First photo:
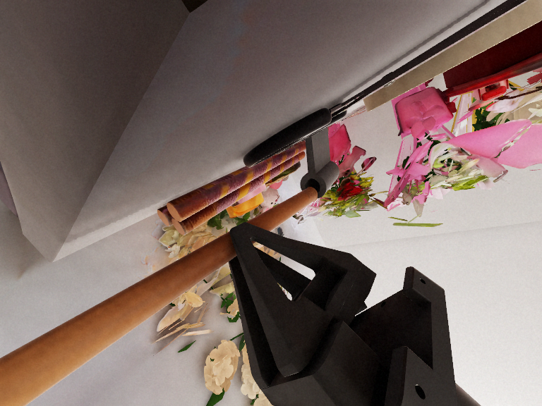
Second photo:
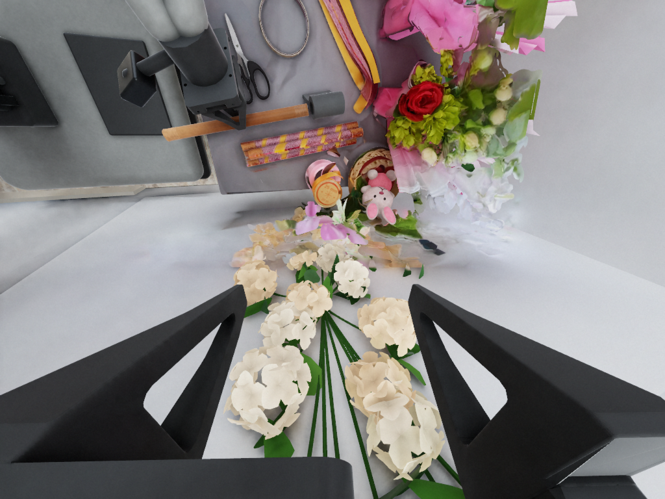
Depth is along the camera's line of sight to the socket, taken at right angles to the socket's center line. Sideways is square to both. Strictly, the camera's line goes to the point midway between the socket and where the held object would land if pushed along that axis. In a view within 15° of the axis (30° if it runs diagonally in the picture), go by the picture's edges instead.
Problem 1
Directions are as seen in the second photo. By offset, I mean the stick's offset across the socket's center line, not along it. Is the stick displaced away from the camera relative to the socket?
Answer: No

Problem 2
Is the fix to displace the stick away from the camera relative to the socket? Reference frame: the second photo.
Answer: Yes

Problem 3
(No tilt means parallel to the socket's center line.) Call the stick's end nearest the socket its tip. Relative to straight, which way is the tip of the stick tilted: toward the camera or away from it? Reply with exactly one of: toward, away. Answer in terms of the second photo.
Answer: toward

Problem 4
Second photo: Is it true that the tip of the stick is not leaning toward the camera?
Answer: No
